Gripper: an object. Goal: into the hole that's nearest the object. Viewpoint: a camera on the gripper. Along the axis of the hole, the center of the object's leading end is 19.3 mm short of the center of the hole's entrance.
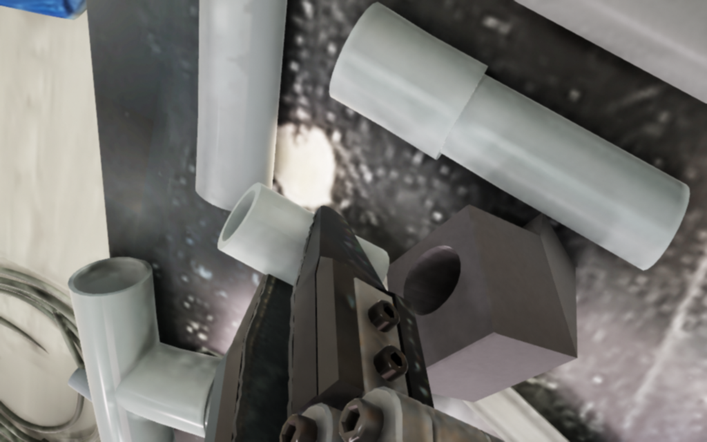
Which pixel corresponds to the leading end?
(361, 279)

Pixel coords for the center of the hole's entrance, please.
(430, 279)

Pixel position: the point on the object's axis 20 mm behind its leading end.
(298, 246)

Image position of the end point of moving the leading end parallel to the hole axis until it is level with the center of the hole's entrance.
(419, 297)

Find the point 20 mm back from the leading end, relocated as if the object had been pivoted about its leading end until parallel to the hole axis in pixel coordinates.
(294, 257)

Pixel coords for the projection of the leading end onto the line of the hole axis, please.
(373, 260)

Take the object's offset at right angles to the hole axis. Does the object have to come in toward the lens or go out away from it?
in

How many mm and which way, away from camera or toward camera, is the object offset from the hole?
3 mm away from the camera.

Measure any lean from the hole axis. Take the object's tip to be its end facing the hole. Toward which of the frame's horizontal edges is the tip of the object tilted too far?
Toward the bottom edge

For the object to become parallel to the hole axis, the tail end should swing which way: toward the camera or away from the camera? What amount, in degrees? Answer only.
toward, 1°

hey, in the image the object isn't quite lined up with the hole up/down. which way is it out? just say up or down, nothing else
down

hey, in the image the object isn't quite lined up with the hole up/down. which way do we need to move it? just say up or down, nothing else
up
